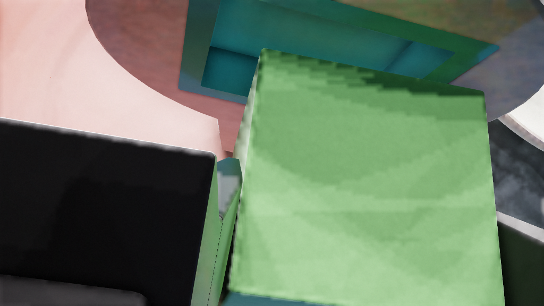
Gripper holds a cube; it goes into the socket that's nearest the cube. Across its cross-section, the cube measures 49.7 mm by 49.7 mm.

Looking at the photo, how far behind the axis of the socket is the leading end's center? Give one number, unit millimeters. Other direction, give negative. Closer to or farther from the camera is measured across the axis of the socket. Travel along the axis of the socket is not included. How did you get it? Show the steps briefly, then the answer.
Leading end at (341, 122), socket at (308, 71)
Gap along the axis ≈ 10.1 mm
Pushed straight in, it lands at (345, 86)
Its miss has a component of 10.2 px away from the viewer
Scale that way ≈ 1.69 px/mm
Offset = 10.2 / 1.69 = 6.0 mm
Final answer: +6.0
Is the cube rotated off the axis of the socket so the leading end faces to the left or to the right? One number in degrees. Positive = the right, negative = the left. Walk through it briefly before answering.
Leading end at (341, 122)
30 mm back along its center line: (336, 236)
If it were straight, that would be at (327, 239)
The difference has a component of 7.6 px to the right
At about 4.3 px/mm, that's 7.6 / 4.3 = 1.8 mm
Its back end leans asin(1.8 / 30) = 3° that way, so its leading end points to the left
Final answer: -3
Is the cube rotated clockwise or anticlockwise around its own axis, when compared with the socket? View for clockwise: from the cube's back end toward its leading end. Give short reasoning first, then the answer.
Across its leading end, its midline runs from (245, 105) to (432, 139)
Matched to the socket, that would run from (246, 102) to (429, 141)
So it's rolled about 3° anticlockwise
Final answer: anticlockwise
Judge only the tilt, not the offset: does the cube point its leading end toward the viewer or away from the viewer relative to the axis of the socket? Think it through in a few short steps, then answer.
If it were straight, the cube would be seen about 69° from end-on
It's seen about 60° from end-on
Its back end leans 69 - 60 = 9° toward the viewer, so its leading end points away from the viewer
Final answer: away
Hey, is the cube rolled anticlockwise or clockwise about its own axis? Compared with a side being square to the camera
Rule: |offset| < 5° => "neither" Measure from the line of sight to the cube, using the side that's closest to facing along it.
clockwise
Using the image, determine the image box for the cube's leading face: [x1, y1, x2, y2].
[233, 45, 485, 174]
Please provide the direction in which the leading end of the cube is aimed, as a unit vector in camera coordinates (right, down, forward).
[0.10, -0.90, 0.43]
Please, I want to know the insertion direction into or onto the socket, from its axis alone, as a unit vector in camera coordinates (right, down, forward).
[0.15, -0.95, 0.28]
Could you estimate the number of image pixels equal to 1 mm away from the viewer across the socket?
1.8
